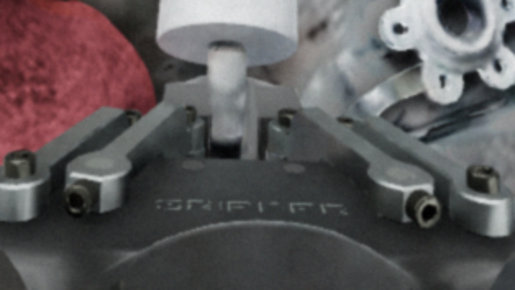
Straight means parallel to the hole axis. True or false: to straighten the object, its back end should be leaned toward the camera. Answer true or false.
true
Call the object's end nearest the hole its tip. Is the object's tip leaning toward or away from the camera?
It's leaning toward the camera.
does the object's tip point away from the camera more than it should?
no
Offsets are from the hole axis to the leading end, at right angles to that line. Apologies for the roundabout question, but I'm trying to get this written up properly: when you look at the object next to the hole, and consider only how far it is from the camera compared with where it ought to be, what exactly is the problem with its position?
It's too close to the camera
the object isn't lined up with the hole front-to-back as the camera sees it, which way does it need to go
back, away from the camera
